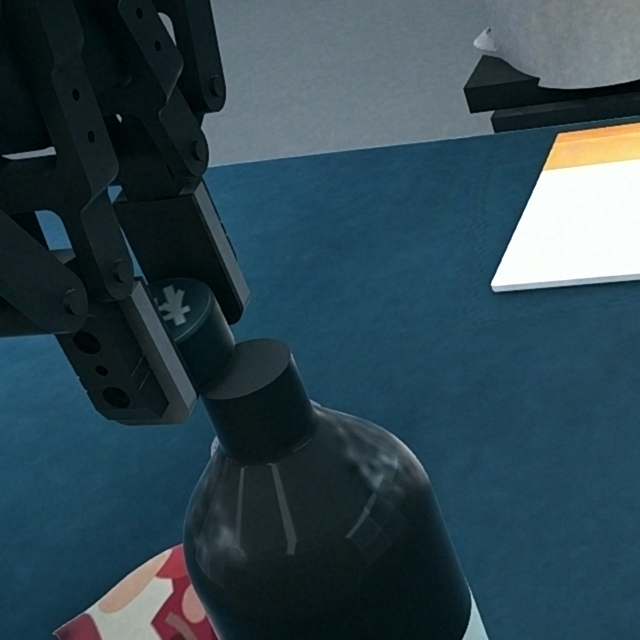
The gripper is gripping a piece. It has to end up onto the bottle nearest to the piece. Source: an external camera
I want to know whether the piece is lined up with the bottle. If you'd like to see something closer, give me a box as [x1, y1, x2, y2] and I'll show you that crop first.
[60, 190, 410, 540]
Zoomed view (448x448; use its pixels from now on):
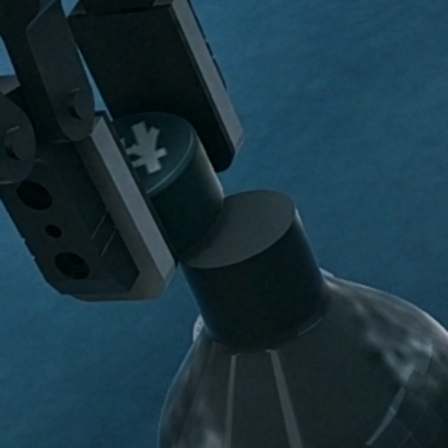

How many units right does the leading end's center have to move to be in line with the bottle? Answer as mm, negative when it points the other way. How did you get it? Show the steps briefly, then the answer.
Leading end at (149, 220), bottle at (233, 228)
Gap along the axis ≈ 3.3 mm
Pushed straight on, it lands at (155, 234)
Its miss has a component of 74.2 px left
Scale that way ≈ 5.4 px/mm
Offset = 74.2 / 5.4 = 13.7 mm
So: 13.7

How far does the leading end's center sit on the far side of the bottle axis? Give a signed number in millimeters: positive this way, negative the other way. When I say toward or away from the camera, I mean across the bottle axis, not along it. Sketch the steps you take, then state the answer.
Leading end at (149, 220), bottle at (233, 228)
Gap along the axis ≈ 3.3 mm
Pushed straight on, it lands at (155, 234)
Its miss has a component of 24.6 px to the far side
Scale that way ≈ 2.66 px/mm
Offset = 24.6 / 2.66 = 9.2 mm
So: 9.2

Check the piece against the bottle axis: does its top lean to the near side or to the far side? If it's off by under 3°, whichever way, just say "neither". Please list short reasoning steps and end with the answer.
If it were straight, the piece would be seen about 61° from end-on
It's seen about 57° from end-on
Its top leans 61 - 57 = 4° to the near side, so its leading end points to the far side
So: near side

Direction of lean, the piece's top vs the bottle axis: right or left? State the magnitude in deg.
left, 2°

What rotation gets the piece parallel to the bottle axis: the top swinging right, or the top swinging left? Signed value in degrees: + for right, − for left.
2
